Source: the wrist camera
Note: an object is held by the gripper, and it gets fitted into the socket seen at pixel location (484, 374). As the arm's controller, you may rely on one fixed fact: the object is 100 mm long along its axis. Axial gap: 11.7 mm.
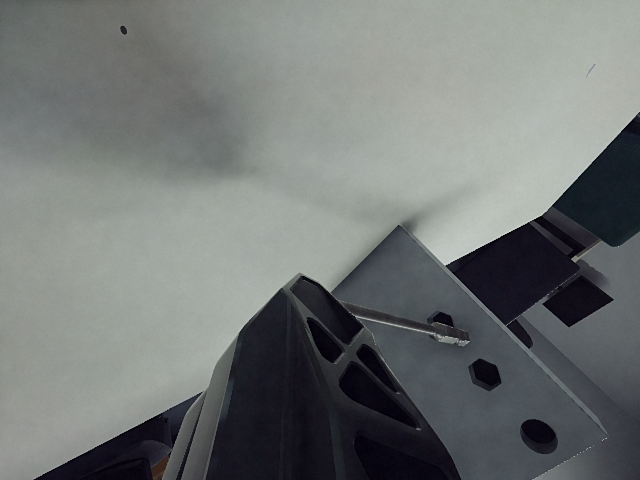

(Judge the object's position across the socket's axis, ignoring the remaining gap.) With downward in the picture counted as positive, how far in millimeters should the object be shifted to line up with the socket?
+16.0 mm
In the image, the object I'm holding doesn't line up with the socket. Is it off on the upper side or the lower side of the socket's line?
upper
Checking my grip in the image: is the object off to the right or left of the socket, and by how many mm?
Left, 5.4 mm
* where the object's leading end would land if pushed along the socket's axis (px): (466, 335)
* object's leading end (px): (462, 337)
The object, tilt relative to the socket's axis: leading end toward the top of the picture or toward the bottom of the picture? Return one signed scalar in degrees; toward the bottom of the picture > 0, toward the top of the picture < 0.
8.6
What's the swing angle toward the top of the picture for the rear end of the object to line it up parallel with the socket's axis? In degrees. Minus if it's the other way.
-8.6
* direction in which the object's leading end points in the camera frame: [0.69, 0.31, 0.65]
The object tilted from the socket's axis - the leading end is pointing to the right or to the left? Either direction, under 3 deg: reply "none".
right
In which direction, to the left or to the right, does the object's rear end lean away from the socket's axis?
left
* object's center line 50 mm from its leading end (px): (402, 323)
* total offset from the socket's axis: 0.0169 m
